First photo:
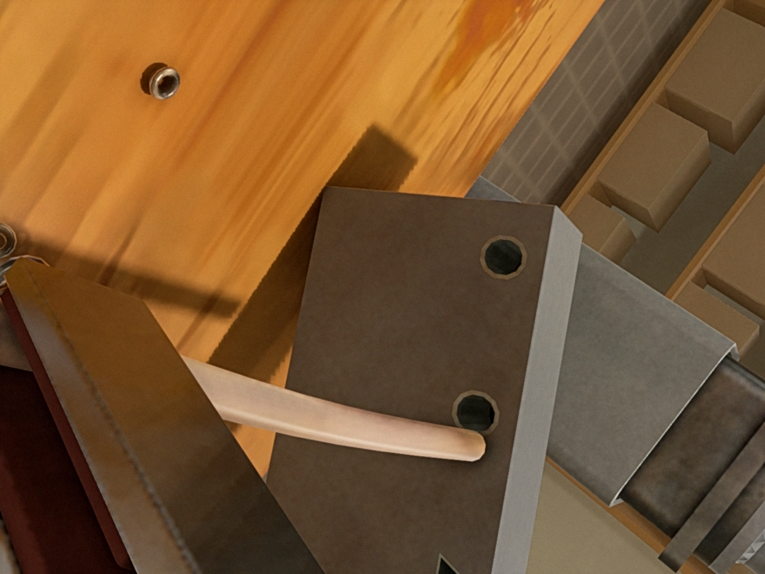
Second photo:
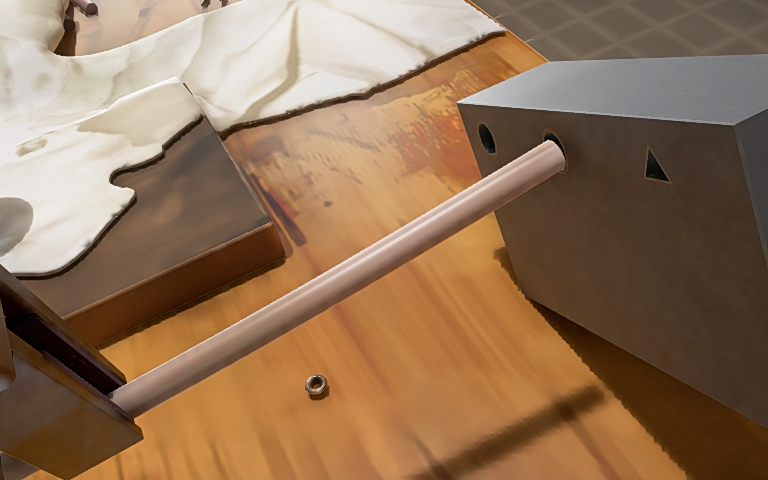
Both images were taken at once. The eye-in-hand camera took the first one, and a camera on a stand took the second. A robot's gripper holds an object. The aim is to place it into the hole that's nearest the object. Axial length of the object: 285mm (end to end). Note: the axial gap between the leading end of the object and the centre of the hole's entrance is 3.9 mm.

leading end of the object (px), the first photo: [471, 445]
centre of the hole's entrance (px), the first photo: [475, 413]
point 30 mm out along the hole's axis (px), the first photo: [438, 410]
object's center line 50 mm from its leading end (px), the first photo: [385, 434]
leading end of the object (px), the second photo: [557, 153]
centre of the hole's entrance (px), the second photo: [554, 151]
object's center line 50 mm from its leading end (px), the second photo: [402, 242]
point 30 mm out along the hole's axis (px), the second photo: [464, 193]
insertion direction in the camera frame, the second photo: [0.89, -0.42, 0.20]
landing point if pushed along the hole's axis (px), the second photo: [569, 148]
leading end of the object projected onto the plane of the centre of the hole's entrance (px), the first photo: [475, 445]
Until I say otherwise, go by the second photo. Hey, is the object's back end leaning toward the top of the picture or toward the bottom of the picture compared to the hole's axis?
down
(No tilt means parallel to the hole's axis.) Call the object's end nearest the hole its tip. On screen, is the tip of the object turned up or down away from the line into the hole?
up
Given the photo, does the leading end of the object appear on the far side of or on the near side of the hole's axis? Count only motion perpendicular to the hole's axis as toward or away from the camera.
near side
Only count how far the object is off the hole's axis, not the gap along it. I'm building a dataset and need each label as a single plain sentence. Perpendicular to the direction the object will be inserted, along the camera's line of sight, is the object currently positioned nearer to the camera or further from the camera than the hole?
It is positioned nearer to the camera.
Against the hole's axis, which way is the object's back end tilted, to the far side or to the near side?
far side
